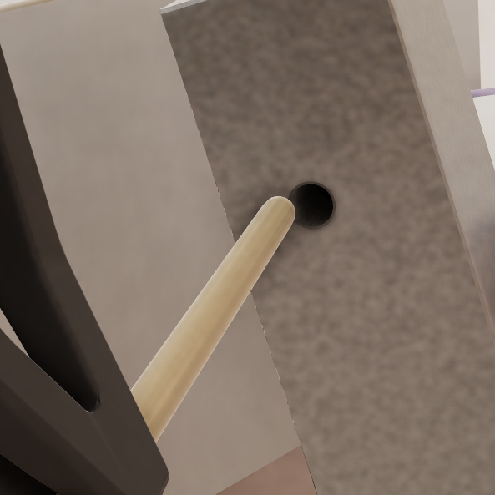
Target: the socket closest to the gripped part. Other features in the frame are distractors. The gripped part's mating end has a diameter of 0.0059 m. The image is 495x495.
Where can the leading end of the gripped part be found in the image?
(280, 209)
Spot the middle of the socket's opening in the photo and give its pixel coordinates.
(311, 205)
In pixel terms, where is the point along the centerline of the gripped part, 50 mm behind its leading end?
(203, 326)
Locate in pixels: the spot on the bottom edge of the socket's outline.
(310, 226)
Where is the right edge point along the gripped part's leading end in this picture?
(297, 210)
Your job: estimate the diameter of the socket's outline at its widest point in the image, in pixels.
44 px
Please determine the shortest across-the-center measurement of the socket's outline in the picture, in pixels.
42 px
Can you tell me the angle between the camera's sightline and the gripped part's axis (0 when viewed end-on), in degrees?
24°
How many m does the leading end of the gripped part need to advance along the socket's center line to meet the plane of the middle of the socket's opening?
0.012 m
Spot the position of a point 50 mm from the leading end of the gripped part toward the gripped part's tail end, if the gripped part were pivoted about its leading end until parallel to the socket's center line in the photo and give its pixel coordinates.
(200, 289)
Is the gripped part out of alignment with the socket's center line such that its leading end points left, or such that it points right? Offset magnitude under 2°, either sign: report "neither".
neither
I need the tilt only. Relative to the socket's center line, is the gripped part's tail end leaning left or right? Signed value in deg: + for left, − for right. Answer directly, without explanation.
0
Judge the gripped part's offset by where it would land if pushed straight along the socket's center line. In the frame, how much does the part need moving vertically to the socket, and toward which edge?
2 mm, toward the bottom edge
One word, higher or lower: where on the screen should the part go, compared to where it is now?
lower
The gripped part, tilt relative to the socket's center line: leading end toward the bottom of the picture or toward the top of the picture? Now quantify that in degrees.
up, 7°
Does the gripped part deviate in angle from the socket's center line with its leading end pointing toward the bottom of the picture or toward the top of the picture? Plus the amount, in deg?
up, 7°
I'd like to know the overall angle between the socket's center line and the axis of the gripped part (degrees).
7°
